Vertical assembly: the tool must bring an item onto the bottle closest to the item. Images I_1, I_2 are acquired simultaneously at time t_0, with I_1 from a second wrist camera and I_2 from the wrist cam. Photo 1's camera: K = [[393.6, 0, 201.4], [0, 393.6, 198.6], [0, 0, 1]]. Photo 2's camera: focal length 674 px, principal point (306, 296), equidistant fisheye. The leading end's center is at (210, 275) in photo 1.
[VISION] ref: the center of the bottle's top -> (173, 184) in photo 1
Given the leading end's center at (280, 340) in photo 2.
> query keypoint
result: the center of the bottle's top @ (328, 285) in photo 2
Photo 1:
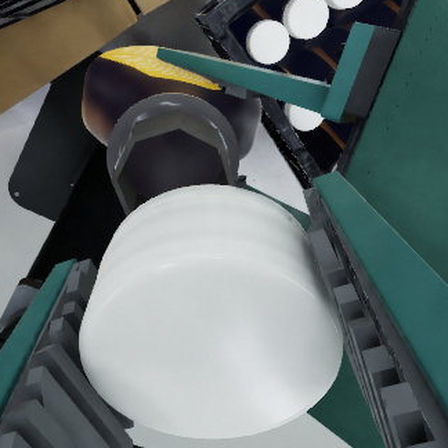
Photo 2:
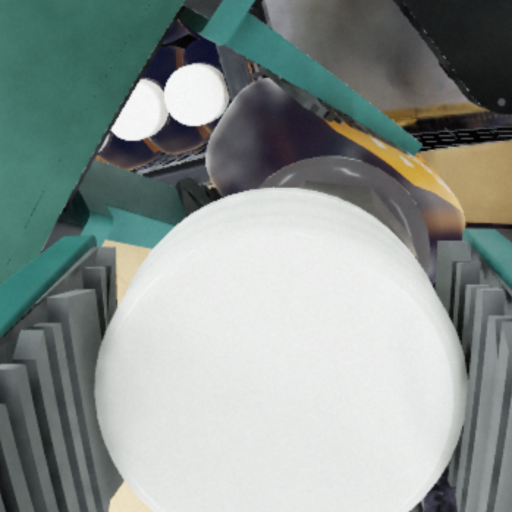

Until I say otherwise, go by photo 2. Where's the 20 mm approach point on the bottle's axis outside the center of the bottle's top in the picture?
(322, 330)

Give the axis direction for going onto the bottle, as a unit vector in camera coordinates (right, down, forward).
[0.07, -0.34, 0.94]

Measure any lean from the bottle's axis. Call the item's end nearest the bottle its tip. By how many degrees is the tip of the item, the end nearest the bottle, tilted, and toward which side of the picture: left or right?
6.0° to the left

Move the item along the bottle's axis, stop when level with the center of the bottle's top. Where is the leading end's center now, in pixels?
(303, 257)

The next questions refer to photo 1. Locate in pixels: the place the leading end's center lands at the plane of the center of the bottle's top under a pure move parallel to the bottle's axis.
(196, 194)

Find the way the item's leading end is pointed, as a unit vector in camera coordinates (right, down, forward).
[0.02, -0.48, 0.88]

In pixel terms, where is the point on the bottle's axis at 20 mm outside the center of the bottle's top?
(175, 222)

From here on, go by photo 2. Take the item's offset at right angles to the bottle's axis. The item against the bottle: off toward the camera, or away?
toward the camera

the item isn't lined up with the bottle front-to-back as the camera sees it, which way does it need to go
back, away from the camera

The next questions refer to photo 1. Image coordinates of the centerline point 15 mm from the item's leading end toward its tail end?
(210, 343)

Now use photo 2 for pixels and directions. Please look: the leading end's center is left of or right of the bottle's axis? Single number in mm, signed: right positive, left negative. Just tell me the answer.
-5.1

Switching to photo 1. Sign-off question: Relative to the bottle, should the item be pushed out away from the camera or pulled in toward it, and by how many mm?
In toward the camera, 3.4 mm

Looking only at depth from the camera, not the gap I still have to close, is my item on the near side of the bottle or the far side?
It's on the far side.
